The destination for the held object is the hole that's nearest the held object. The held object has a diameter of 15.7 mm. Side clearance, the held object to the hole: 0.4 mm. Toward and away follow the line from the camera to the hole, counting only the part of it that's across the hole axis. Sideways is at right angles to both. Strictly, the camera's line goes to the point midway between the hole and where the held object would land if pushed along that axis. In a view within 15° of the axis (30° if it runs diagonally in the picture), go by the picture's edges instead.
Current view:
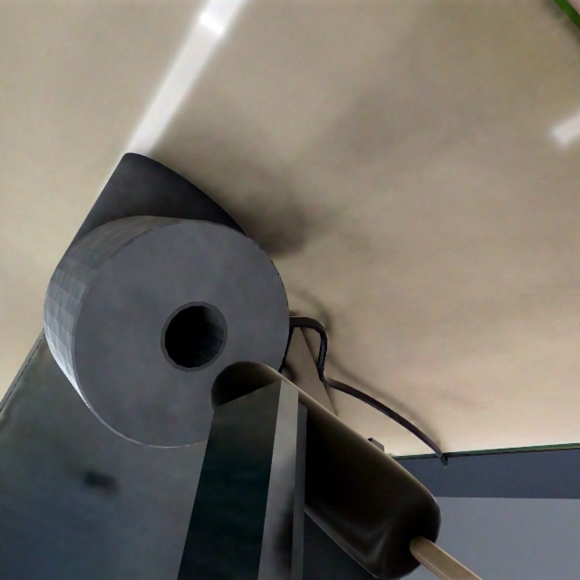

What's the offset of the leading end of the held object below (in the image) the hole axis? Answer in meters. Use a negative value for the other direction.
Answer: +0.0053
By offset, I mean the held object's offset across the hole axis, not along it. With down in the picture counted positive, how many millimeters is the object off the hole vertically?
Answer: 5.3 mm
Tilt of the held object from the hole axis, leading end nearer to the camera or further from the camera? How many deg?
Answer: 0°
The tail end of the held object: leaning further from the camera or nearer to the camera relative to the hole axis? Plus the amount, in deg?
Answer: 0°
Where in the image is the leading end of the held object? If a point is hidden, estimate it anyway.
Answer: (236, 387)
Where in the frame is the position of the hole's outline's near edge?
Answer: (170, 321)
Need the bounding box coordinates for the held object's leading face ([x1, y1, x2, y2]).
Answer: [207, 358, 262, 415]
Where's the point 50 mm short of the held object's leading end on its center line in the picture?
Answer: (395, 527)
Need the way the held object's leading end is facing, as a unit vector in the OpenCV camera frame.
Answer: [-0.52, -0.22, 0.83]
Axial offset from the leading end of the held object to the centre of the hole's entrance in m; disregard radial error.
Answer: 0.0257 m
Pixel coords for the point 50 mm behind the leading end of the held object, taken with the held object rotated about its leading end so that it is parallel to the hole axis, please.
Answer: (411, 500)
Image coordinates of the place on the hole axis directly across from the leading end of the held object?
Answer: (244, 363)
